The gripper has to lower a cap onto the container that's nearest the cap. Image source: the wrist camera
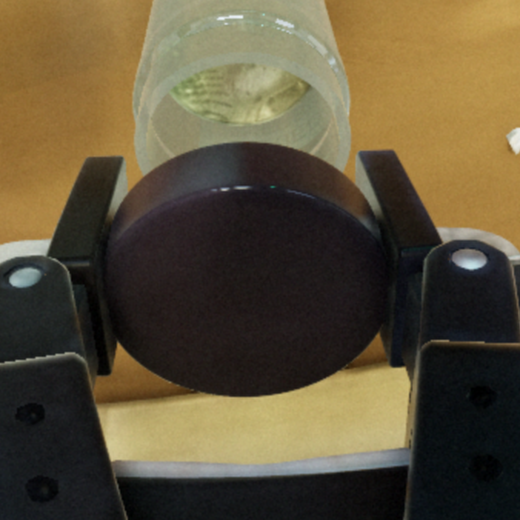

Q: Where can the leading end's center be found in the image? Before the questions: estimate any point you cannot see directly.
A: (244, 256)
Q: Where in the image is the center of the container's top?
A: (243, 147)
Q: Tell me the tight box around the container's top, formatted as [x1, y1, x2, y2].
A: [136, 53, 351, 226]
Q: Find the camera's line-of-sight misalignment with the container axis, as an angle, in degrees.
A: 36
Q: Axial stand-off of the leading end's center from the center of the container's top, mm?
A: 19.2 mm
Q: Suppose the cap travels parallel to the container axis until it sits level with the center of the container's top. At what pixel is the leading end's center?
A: (241, 182)
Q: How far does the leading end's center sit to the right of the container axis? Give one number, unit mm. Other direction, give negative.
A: -0.4
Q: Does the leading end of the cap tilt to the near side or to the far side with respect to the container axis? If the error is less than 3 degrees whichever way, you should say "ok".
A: Far side
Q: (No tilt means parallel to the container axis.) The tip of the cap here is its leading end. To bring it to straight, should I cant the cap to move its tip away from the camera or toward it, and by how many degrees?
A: Tip toward the camera, 5°
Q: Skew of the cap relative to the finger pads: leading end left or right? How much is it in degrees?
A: 0 degrees
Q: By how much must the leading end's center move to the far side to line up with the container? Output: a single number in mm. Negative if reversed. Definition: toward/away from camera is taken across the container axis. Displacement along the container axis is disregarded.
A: -8.0
